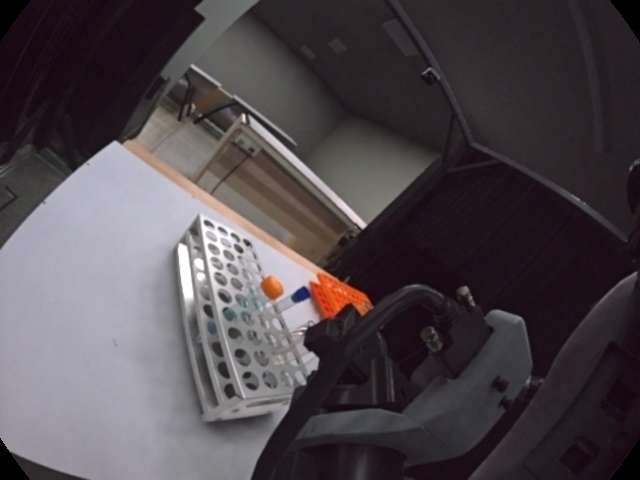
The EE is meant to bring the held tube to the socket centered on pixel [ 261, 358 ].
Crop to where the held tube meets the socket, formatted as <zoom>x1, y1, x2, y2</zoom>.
<zoom>210, 320, 310, 420</zoom>
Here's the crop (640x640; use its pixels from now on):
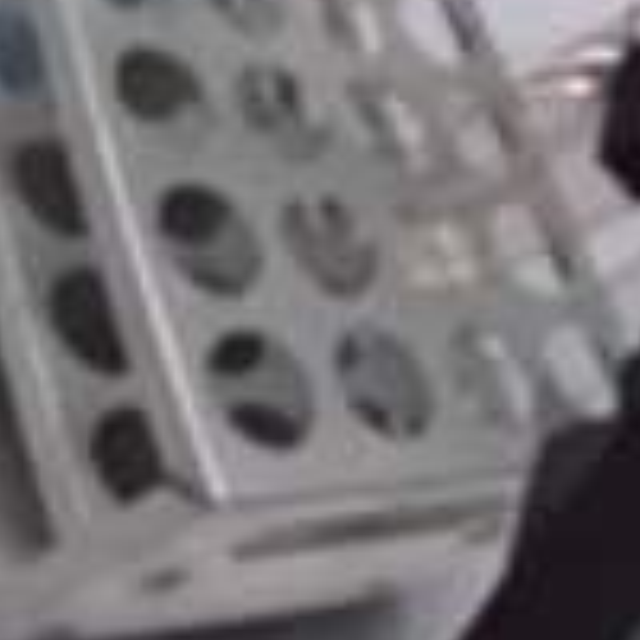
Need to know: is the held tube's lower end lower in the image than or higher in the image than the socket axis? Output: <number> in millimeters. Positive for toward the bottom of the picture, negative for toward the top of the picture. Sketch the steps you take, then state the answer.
Leading end at (409, 258), socket at (331, 245)
Gap along the axis ≈ 17.1 mm
Pushed straight in, it lands at (335, 308)
Its miss has a component of 54.1 px toward the bottom of the picture
Scale that way ≈ 6.76 px/mm
Offset = 54.1 / 6.76 = 8.0 mm
Answer: +8.0
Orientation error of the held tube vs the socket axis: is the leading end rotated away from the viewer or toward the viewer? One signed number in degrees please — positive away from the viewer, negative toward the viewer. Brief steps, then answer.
If it were straight, the held tube would be seen about 52° from end-on
It's seen about 54° from end-on
Its rear end leans 54 - 52 = 2° away from the viewer, so its leading end points toward the viewer
Answer: -2
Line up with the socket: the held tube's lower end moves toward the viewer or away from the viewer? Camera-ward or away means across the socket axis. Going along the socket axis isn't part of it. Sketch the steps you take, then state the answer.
Leading end at (409, 258), socket at (331, 245)
Gap along the axis ≈ 17.1 mm
Pushed straight in, it lands at (335, 308)
Its miss has a component of 34.5 px toward the viewer
Scale that way ≈ 4.31 px/mm
Offset = 34.5 / 4.31 = 8.0 mm
Answer: Away
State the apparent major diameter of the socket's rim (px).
122 px
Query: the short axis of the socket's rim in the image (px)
76 px
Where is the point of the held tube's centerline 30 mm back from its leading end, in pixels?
(575, 178)
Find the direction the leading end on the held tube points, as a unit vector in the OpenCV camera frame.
[-0.80, 0.55, 0.23]
